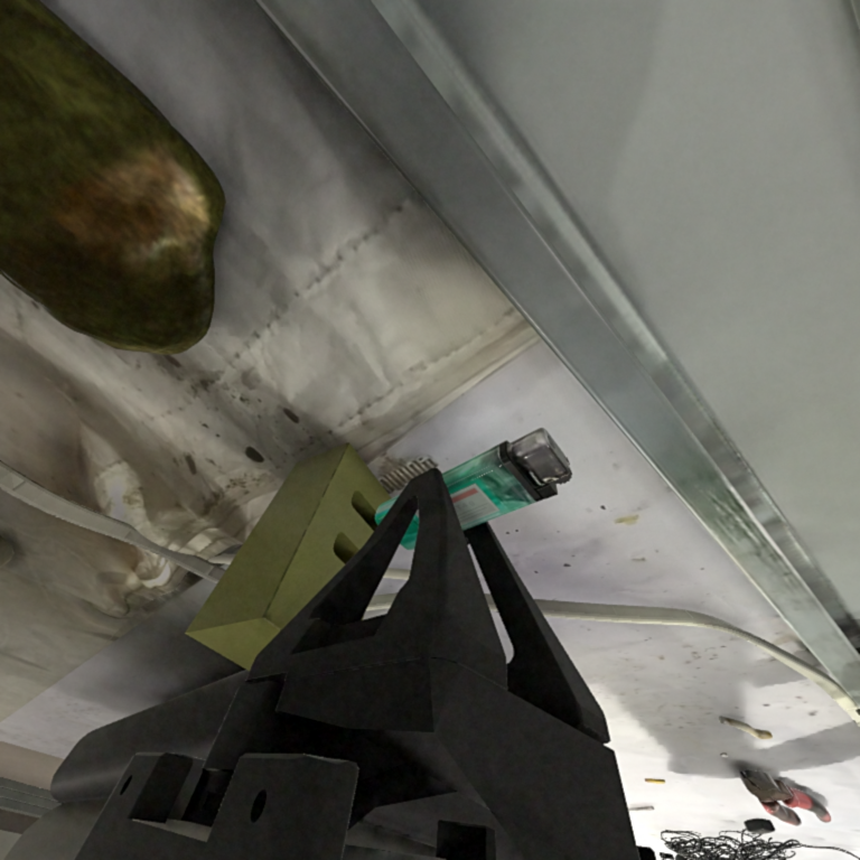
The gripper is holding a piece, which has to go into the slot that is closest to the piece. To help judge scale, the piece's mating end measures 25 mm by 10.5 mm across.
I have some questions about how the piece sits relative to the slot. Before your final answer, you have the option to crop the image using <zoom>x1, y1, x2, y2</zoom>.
<zoom>200, 370, 600, 770</zoom>
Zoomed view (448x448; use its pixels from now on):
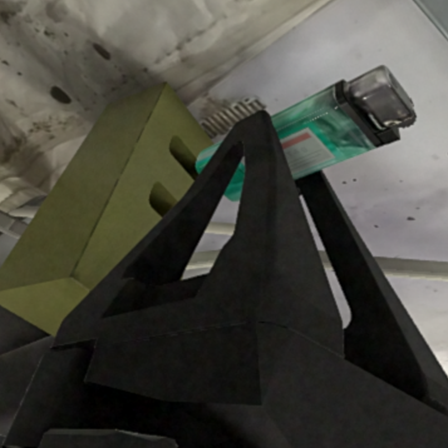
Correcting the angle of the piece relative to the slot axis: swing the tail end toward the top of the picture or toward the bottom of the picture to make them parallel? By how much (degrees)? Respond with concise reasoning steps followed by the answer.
Leading end at [217, 177]
50 mm back along its center line: [321, 130]
If it were straight, that would be at [337, 144]
The difference has a component of 15.9 px toward the top of the picture
At about 2.96 px/mm, that's 15.9 / 2.96 = 5.4 mm
Its tail end leans asin(5.4 / 50) = 6° that way, so its leading end points toward the bottom of the picture
Answer: Down, 6°
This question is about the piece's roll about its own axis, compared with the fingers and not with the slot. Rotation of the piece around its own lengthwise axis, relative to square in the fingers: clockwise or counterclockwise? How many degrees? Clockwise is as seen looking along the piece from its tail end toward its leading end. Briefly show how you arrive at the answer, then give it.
Across its leading end, its midline runs from [196, 158] to [237, 195]
Square in the fingers, that would run from [195, 160] to [238, 192]
So it's rolled about 6° clockwise
Answer: Clockwise, 6°
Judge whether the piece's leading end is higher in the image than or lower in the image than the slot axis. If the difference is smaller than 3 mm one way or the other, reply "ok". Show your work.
Leading end at [217, 177], slot at [169, 208]
Gap along the axis ≈ 26.0 mm
Pushed straight in, it lands at [165, 191]
Its miss has a component of 17.9 px toward the top of the picture
Scale that way ≈ 2.47 px/mm
Offset = 17.9 / 2.47 = 7.2 mm
Answer: Higher
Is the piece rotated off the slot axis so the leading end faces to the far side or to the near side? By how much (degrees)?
Far side, 12°
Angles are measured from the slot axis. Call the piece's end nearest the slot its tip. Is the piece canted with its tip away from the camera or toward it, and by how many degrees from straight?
Tip away from the camera, 12°
